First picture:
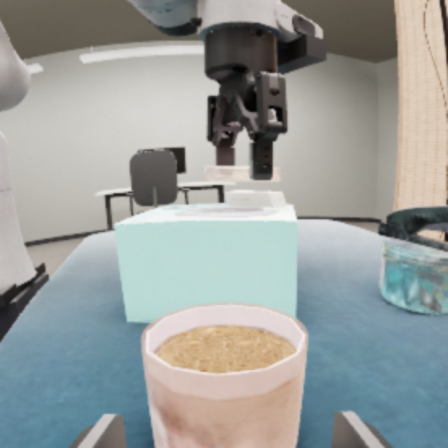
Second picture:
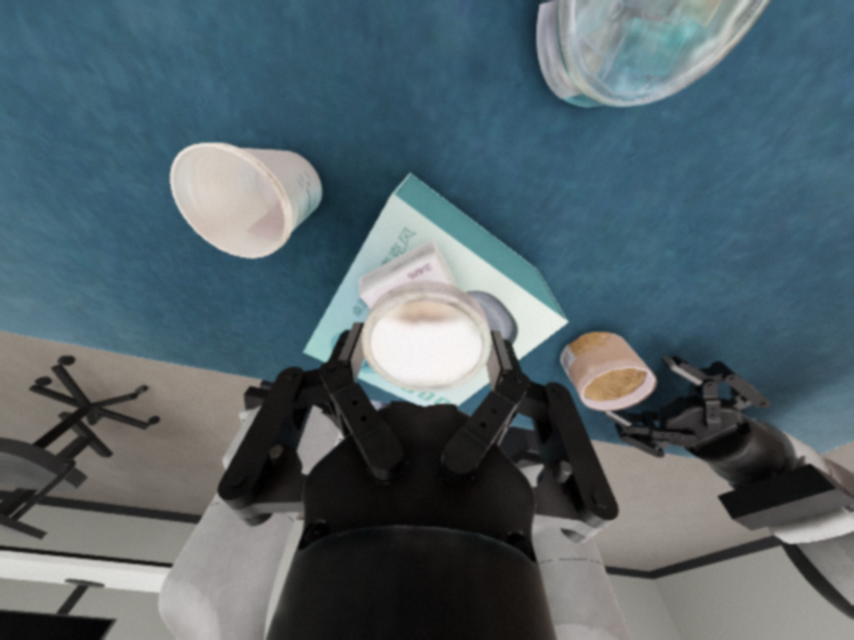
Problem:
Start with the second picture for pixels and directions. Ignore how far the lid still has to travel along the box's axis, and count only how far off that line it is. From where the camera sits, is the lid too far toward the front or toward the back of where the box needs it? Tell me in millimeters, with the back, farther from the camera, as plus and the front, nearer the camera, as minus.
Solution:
-29.2 mm
